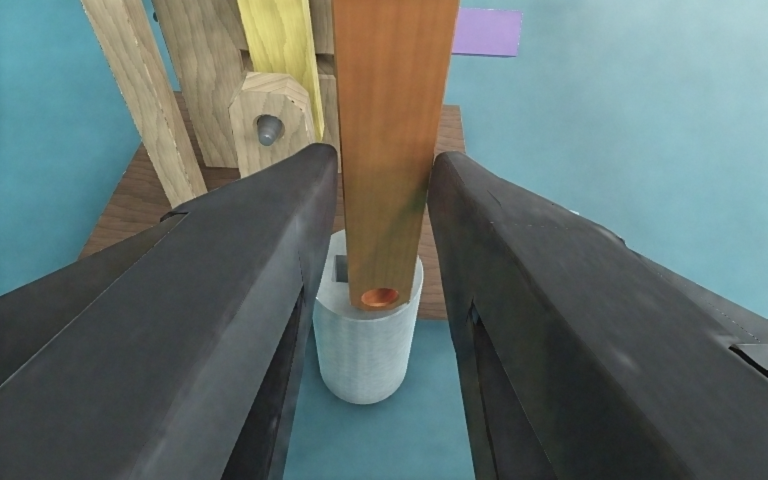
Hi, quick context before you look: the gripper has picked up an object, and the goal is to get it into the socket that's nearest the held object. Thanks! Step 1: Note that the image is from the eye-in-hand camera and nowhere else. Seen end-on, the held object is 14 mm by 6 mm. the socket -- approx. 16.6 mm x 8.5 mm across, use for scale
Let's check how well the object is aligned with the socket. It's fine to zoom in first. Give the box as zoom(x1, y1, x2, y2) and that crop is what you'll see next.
zoom(240, 110, 540, 410)
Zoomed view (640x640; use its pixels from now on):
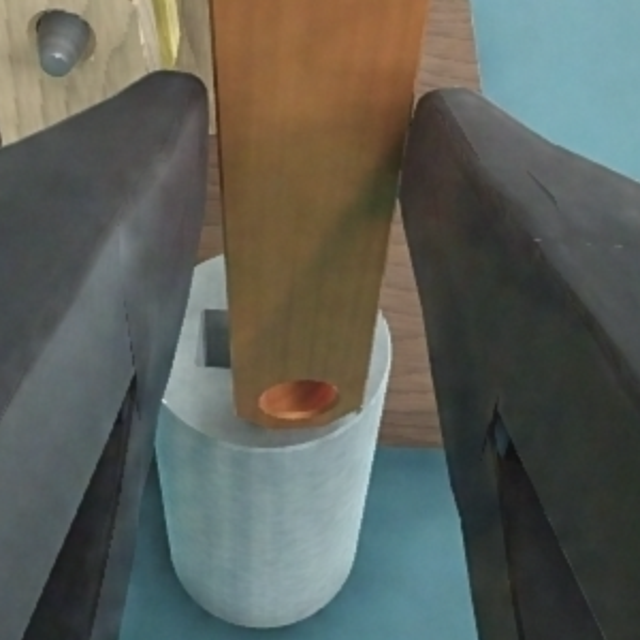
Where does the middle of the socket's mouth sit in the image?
(267, 340)
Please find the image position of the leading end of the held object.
(296, 405)
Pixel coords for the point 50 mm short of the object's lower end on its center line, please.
(311, 84)
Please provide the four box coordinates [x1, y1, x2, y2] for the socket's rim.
[194, 308, 337, 373]
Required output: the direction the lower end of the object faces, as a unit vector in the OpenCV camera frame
[-0.03, 0.57, 0.82]
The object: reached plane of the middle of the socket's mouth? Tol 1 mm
yes
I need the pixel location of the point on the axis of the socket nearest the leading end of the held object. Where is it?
(267, 338)
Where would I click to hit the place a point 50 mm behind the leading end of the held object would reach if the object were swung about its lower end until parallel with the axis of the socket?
(319, 46)
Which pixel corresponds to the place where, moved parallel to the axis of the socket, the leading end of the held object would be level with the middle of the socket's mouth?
(296, 407)
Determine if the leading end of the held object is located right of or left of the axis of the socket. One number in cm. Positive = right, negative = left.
0.36
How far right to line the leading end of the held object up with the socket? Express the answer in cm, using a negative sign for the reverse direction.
-0.36
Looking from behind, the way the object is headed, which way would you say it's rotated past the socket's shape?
Counterclockwise.
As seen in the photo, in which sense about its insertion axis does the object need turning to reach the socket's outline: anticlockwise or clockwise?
clockwise
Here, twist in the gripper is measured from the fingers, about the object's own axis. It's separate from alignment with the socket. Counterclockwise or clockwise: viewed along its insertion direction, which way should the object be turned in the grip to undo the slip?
It should be turned clockwise in the grip.
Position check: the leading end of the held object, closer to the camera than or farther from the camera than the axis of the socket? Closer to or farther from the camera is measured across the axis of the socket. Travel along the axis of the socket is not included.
closer
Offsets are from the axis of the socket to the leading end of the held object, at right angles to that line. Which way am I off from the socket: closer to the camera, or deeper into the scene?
Closer to the camera.
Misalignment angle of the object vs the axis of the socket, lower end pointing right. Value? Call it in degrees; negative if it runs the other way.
0.6
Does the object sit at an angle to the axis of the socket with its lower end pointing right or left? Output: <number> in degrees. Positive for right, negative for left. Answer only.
0.6
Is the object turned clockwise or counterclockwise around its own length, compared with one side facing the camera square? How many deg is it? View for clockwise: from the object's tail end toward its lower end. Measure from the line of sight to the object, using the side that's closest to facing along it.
counterclockwise, 7.0°
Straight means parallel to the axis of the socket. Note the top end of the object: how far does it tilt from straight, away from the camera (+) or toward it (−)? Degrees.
-4.8°
